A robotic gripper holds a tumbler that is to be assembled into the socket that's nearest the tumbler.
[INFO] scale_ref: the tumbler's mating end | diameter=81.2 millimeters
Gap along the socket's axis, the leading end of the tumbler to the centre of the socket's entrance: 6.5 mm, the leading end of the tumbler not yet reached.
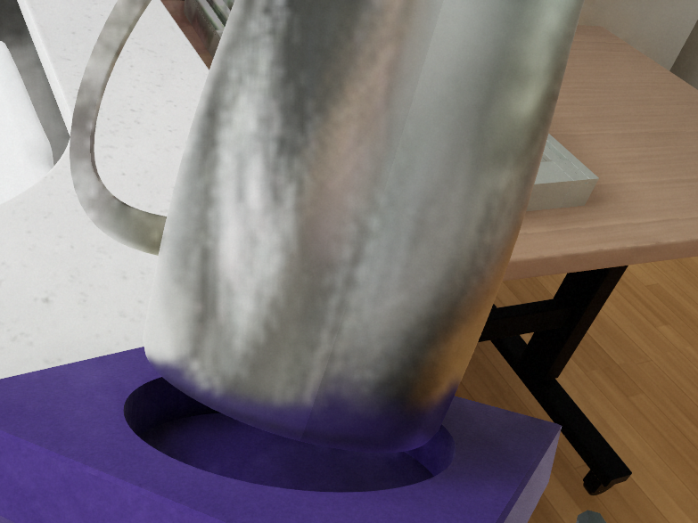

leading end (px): (290, 385)
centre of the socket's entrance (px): (292, 416)
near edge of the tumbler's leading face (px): (281, 442)
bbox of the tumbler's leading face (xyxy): [143, 331, 430, 457]
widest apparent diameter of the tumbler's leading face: 300 px
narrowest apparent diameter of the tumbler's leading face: 93 px
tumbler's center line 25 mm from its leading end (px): (318, 296)
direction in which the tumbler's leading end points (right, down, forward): [-0.30, 0.93, 0.24]
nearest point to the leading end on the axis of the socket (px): (295, 393)
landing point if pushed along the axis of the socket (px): (287, 408)

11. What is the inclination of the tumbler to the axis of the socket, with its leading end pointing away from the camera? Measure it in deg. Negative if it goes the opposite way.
0

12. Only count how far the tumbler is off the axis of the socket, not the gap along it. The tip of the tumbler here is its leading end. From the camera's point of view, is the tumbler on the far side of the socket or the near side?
The far side

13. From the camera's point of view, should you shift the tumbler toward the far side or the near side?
The near side

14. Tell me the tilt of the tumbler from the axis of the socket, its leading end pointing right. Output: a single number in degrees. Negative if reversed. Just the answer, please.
-9
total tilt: 9°
